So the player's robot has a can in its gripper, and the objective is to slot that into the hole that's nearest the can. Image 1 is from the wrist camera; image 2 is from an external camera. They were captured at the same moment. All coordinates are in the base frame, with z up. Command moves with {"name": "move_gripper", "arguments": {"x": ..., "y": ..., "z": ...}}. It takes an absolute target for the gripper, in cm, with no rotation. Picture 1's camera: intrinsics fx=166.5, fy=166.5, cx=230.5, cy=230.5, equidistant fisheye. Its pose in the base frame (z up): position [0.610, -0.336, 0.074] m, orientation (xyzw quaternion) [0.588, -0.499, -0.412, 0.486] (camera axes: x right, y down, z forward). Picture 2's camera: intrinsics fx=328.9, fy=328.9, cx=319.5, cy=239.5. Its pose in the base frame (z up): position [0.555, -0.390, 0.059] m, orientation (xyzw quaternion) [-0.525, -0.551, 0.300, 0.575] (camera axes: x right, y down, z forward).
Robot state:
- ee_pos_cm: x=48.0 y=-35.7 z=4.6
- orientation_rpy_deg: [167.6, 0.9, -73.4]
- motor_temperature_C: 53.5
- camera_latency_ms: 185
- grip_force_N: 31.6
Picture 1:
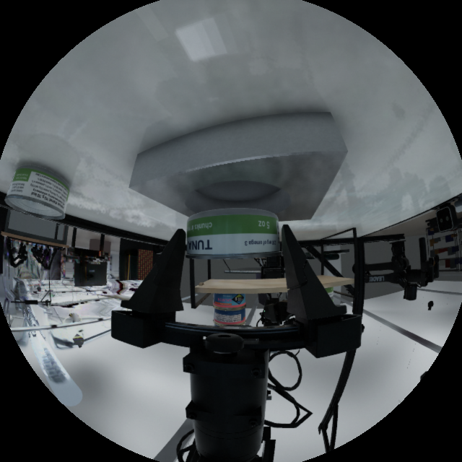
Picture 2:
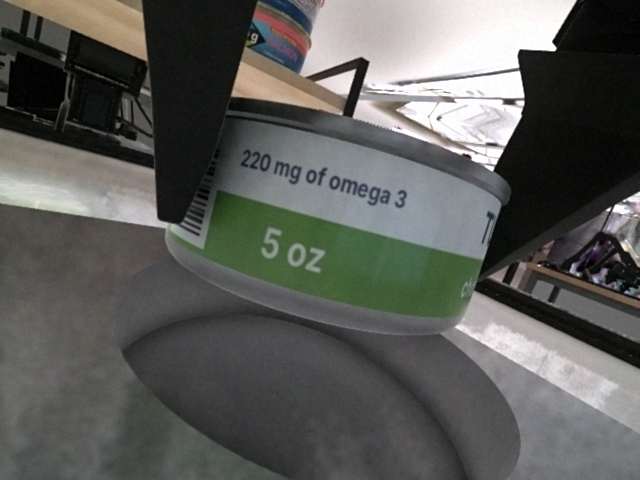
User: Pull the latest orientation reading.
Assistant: [167.6, 0.9, -73.4]
